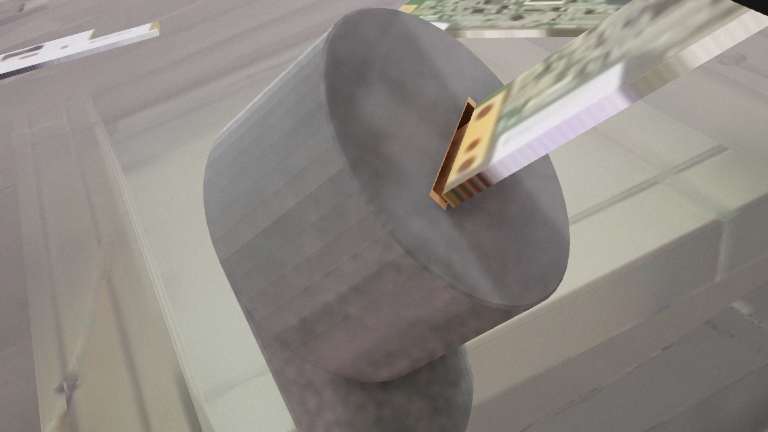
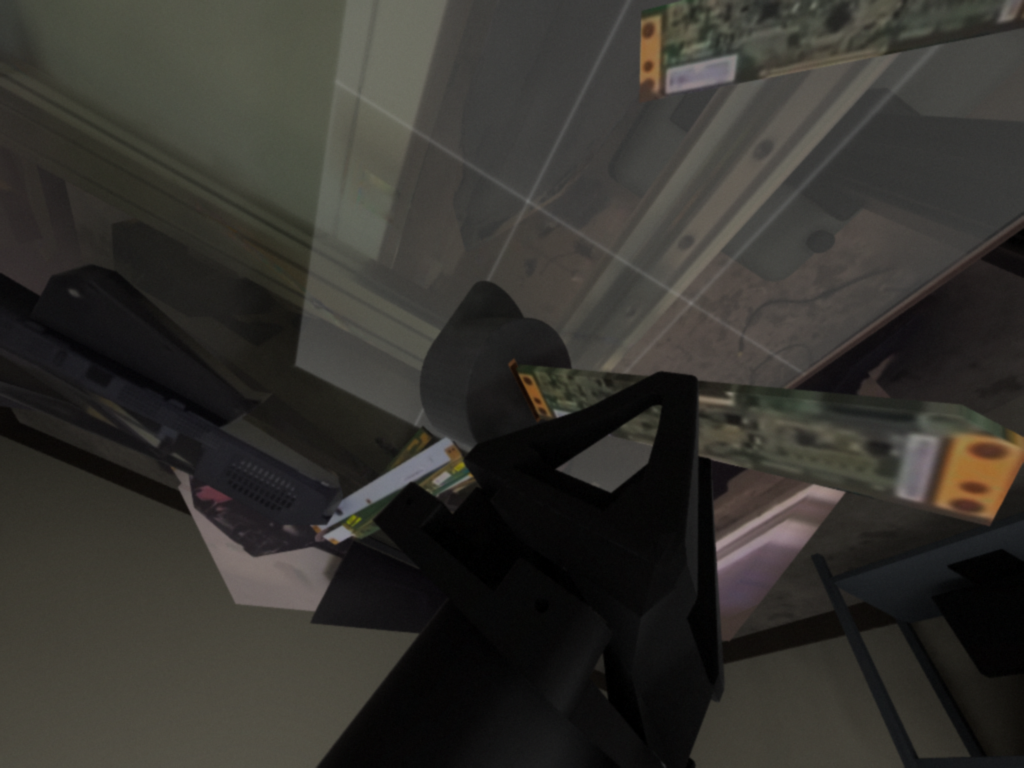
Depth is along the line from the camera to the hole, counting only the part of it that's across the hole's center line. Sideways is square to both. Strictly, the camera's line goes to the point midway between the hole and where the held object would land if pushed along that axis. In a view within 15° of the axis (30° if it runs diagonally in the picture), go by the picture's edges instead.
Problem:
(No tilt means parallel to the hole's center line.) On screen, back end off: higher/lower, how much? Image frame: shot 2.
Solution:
Higher, 2°
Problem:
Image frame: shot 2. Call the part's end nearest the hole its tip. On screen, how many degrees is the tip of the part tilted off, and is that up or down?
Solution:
2°, down
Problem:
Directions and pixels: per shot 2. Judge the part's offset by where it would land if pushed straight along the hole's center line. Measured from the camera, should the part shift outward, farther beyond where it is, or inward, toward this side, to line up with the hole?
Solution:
Inward
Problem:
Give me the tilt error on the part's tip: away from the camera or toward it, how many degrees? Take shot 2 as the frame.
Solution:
Toward the camera, 2°
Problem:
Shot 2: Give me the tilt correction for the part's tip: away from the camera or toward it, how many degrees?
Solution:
Away from the camera, 2°
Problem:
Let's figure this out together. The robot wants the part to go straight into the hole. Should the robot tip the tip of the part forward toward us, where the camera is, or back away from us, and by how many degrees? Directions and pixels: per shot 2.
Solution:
Back away from us, 2 degrees.
